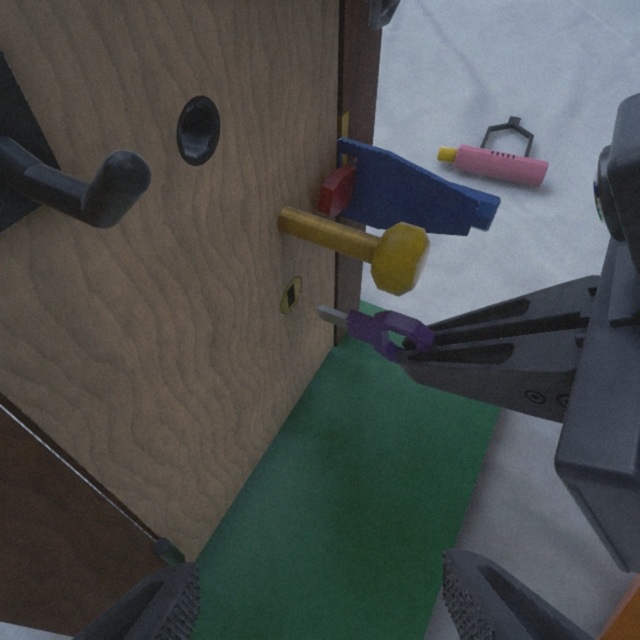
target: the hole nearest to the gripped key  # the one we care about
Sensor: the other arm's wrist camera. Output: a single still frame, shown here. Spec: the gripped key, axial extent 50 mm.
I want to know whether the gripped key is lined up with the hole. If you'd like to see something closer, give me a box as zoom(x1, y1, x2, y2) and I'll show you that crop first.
zoom(250, 240, 400, 390)
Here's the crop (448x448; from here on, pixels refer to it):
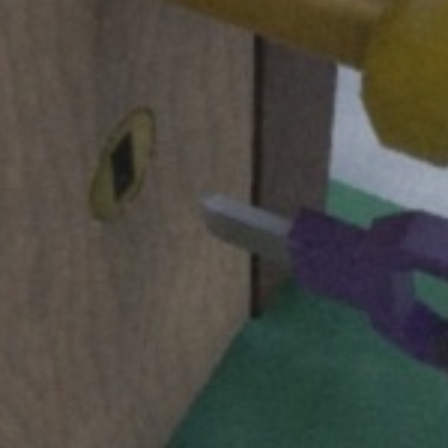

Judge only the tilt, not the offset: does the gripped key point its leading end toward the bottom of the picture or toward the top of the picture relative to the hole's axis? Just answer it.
Down

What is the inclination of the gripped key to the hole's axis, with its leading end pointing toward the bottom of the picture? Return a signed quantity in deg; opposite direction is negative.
3

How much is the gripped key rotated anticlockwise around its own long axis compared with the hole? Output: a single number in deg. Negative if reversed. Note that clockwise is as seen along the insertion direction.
15

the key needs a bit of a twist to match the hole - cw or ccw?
cw

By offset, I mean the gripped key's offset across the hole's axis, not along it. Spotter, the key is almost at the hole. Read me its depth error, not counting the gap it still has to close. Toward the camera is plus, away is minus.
+10.1 mm

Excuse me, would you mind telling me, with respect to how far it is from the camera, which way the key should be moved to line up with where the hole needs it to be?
Farther from the camera
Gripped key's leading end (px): [202, 211]
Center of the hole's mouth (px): [122, 167]
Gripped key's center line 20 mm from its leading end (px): [330, 258]
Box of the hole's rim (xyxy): [113, 132, 132, 198]
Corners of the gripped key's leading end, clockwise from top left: [201, 189], [211, 218], [204, 232], [193, 203]
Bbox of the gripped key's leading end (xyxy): [193, 189, 211, 232]
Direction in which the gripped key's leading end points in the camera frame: [-0.88, -0.33, 0.35]
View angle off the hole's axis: 68°
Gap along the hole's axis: 17.8 mm
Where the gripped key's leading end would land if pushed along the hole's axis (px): [95, 166]
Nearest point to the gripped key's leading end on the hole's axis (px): [225, 210]
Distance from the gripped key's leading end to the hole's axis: 10.2 mm
